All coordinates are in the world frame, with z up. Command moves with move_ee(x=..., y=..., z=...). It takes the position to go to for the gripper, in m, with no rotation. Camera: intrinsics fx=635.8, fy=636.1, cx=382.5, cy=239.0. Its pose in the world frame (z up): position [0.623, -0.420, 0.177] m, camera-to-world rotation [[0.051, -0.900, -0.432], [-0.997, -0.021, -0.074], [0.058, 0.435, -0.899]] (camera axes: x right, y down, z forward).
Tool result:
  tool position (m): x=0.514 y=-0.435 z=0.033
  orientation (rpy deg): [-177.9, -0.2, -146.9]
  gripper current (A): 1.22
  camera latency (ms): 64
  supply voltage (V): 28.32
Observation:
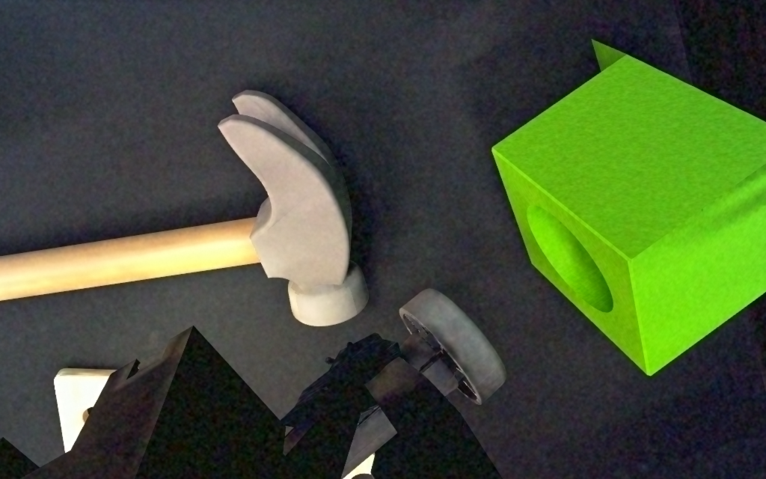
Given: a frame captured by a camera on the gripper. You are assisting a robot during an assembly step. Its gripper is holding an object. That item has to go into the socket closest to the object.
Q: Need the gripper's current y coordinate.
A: -0.435

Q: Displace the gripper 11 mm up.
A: move_ee(x=0.514, y=-0.435, z=0.044)

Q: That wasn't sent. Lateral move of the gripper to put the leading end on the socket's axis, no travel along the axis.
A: move_ee(x=0.515, y=-0.435, z=0.034)
